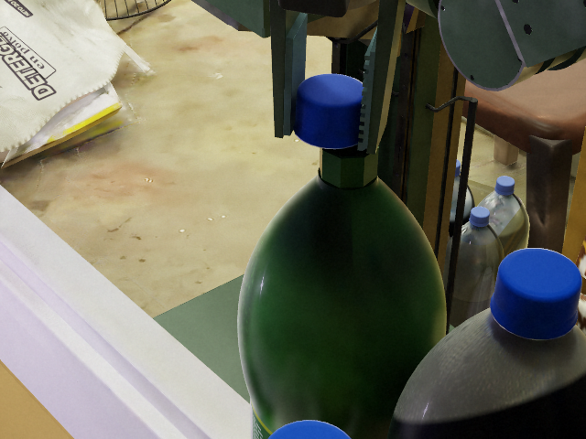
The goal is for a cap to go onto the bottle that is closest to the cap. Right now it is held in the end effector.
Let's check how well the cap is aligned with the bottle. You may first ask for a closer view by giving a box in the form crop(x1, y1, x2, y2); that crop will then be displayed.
crop(230, 20, 400, 190)
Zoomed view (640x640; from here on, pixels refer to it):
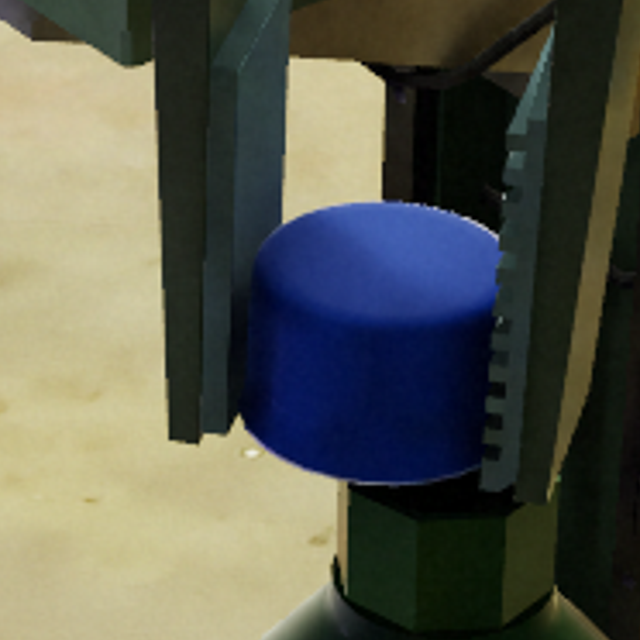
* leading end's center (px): [379, 407]
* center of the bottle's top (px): [448, 459]
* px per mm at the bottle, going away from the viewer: 5.0
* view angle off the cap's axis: 58°
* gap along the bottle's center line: 5.9 mm
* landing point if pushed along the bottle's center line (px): [378, 451]
